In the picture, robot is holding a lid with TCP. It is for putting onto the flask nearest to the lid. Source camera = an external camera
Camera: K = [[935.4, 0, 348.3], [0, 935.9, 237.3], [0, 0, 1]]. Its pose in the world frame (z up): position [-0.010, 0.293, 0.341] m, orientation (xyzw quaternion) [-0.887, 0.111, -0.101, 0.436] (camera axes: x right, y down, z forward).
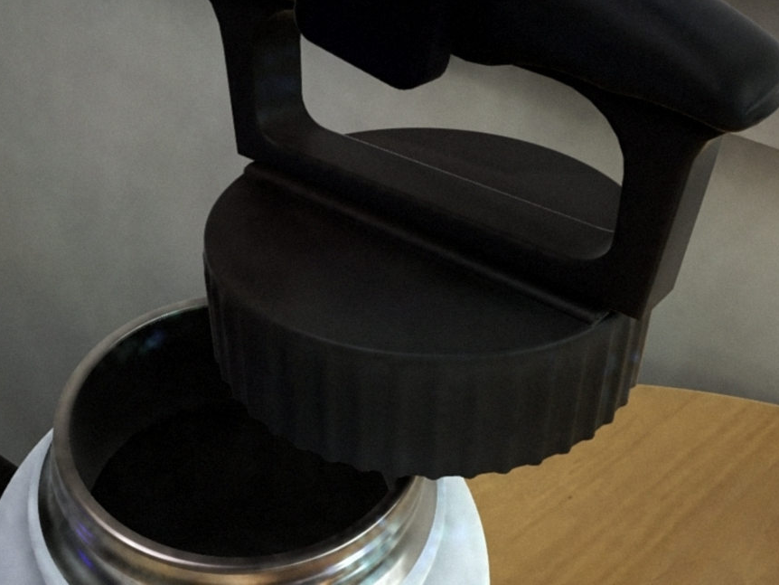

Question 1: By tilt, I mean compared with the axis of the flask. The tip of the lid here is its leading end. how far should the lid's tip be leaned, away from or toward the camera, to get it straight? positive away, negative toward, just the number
+5.5°

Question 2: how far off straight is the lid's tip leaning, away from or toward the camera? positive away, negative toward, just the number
-5.5°

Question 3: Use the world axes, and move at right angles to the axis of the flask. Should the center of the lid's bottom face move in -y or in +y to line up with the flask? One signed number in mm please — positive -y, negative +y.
3

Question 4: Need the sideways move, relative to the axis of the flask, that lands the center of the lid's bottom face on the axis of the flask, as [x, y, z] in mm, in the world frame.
[-30.5, -3.0, 0.0]

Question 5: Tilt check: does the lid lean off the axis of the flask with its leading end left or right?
right

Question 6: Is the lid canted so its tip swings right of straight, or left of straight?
Right

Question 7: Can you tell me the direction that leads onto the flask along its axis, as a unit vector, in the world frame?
[0.00, 0.00, -1.00]

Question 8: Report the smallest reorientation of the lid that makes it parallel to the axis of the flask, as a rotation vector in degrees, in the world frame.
[7, 3, 0]

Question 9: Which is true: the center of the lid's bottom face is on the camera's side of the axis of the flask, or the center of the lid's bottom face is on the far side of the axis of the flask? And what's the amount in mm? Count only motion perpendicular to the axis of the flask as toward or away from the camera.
far side, 13 mm
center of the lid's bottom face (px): (424, 327)
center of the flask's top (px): (242, 408)
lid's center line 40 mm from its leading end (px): (433, 98)
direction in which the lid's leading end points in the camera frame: [0.01, 0.86, 0.52]
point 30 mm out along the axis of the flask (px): (245, 259)
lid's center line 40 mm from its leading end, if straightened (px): (462, 112)
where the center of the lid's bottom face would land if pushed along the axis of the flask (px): (417, 366)
